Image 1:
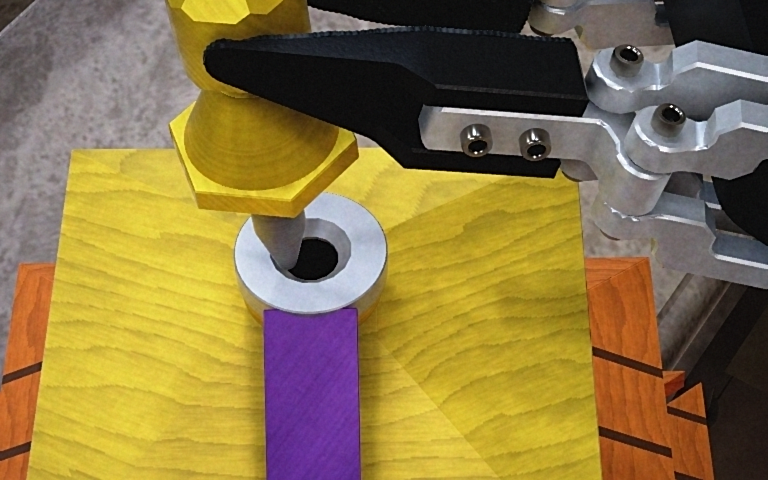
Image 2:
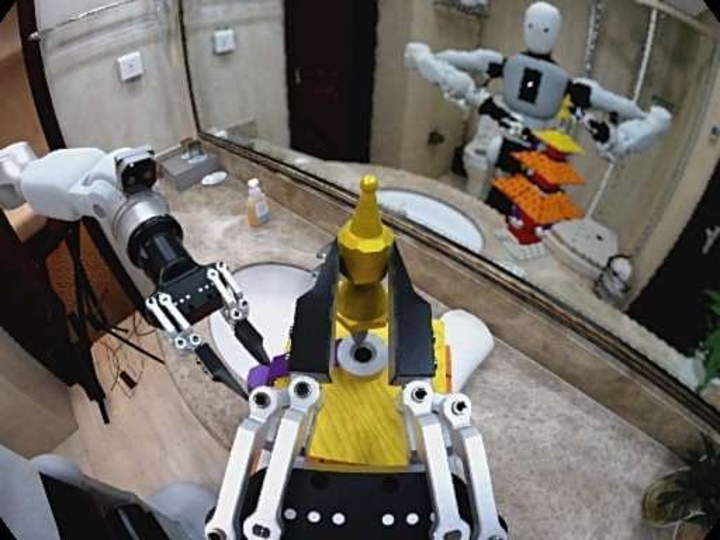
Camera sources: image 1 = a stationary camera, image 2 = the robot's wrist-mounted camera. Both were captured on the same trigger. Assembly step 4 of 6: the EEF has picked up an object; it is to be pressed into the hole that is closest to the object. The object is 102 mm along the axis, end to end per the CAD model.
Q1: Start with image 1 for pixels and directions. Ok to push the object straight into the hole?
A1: No. Tilt the object's tail end 4° right, pivoting on its leading end. Move the object 5 mm right and 3 mm to the far side. Then slide it straight in.
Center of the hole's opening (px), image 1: (310, 250)
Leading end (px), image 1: (287, 262)
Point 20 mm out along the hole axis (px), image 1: (306, 184)
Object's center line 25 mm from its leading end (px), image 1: (270, 178)
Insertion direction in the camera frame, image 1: [0.01, 0.61, 0.79]
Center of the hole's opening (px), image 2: (363, 352)
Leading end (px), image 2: (358, 344)
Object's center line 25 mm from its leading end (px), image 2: (360, 317)
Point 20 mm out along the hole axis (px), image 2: (364, 333)
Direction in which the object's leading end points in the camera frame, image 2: [-0.04, 0.76, 0.65]
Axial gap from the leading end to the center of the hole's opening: 1 mm
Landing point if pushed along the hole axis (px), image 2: (358, 345)
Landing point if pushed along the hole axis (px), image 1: (287, 264)
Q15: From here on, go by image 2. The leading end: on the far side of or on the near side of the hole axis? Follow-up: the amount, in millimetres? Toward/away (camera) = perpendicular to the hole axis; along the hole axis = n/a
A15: 5 mm to the far side
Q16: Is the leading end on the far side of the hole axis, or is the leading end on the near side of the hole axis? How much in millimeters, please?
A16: 5 mm to the far side
